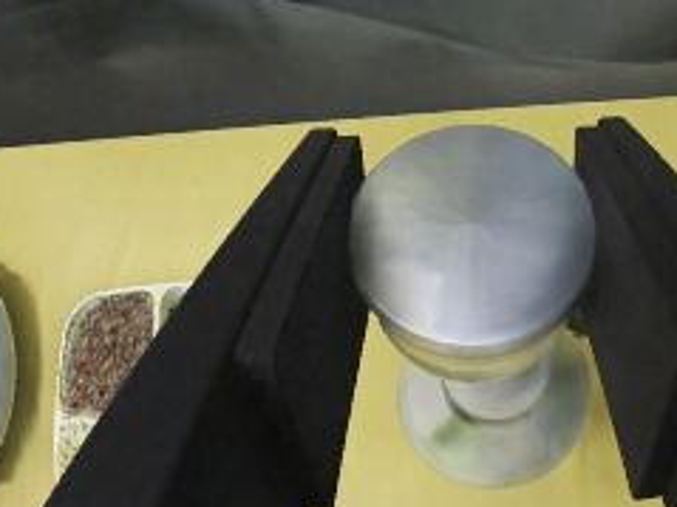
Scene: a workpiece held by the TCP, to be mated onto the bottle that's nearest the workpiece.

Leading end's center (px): [473, 288]
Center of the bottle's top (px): [496, 351]
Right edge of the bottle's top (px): [556, 348]

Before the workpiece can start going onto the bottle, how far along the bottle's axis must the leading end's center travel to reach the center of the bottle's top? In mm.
Hard to tell when looking along the axis: about 45 to 59 mm. A look from the side would help.
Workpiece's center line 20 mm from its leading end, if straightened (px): [468, 228]
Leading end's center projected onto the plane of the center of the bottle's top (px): [479, 359]

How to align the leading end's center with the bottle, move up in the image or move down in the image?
Up

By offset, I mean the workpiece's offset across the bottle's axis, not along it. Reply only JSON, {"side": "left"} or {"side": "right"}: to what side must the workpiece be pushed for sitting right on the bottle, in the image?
{"side": "right"}

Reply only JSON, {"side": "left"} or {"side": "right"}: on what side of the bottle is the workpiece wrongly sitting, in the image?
{"side": "left"}
